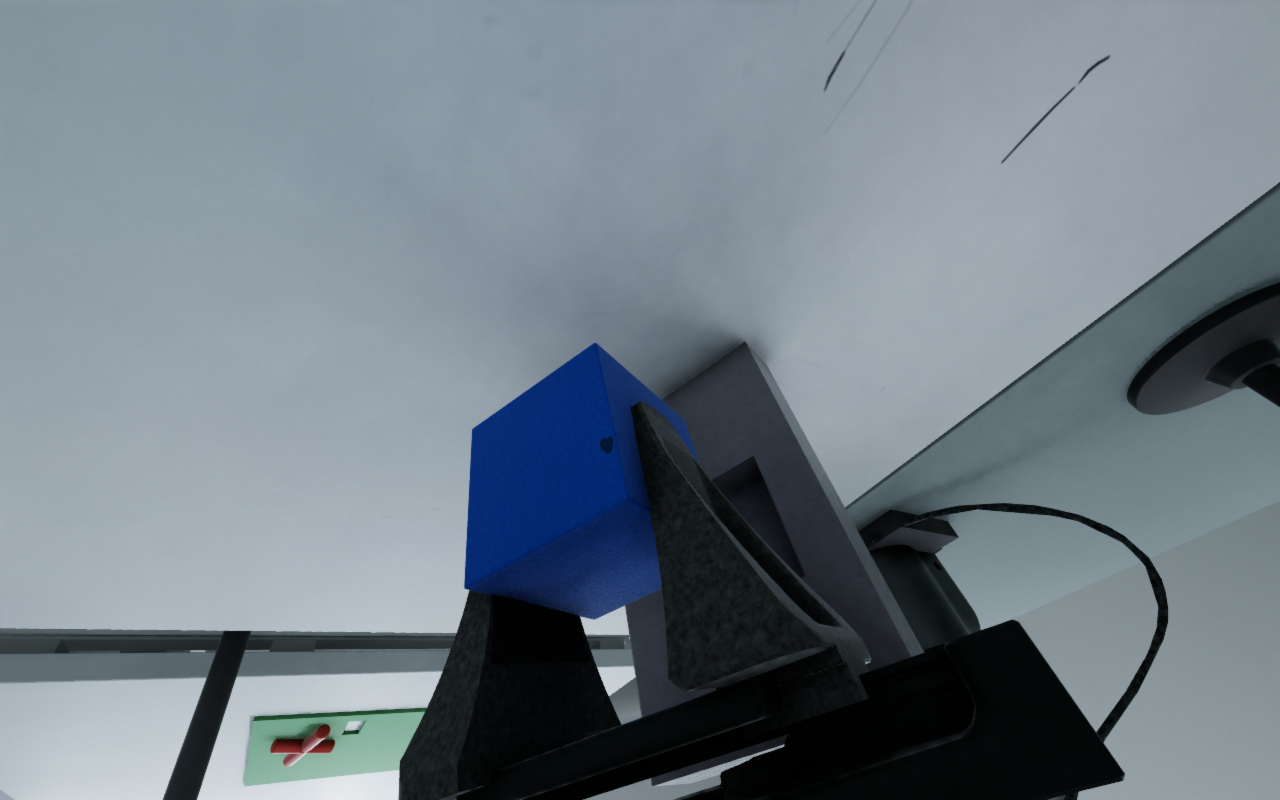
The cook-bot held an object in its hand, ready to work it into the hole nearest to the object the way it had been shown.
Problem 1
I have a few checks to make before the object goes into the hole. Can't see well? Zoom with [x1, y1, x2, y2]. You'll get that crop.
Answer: [500, 280, 960, 740]
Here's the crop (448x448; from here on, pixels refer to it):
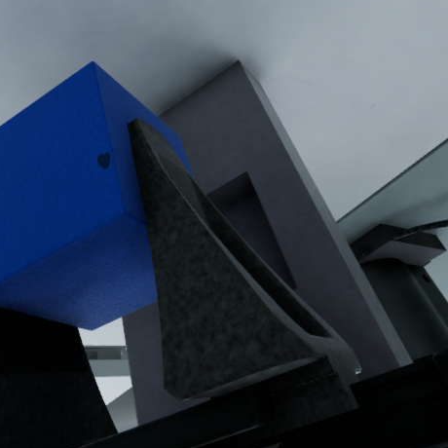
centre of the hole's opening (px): (215, 252)
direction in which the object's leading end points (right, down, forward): [0.56, 0.47, 0.68]
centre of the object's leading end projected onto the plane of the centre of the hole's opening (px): (208, 263)
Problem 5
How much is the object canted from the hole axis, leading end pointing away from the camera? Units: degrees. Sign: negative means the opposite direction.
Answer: 5
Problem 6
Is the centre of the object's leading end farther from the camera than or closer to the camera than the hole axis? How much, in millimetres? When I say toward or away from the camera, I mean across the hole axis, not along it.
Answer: farther, 1 mm
